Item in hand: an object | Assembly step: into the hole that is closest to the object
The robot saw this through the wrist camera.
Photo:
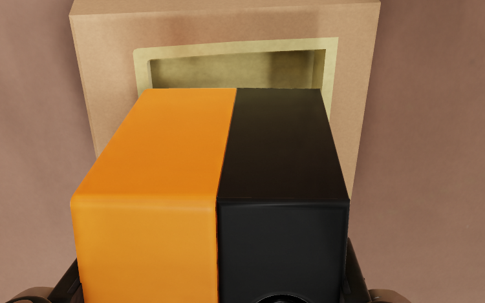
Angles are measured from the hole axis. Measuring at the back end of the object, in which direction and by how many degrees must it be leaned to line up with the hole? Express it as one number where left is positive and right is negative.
-8°
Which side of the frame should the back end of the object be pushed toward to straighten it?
Right
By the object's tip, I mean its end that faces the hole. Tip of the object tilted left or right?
Right
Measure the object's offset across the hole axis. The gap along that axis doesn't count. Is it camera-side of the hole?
No.
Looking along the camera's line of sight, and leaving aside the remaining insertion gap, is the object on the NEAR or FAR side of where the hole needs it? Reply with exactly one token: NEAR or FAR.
FAR
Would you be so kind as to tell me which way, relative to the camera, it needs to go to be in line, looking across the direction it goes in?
Toward the camera
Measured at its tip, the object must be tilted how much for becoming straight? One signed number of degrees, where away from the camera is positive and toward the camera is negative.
-15°
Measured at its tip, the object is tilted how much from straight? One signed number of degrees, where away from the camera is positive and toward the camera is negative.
+15°
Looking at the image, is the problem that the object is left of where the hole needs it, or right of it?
It's left of it.
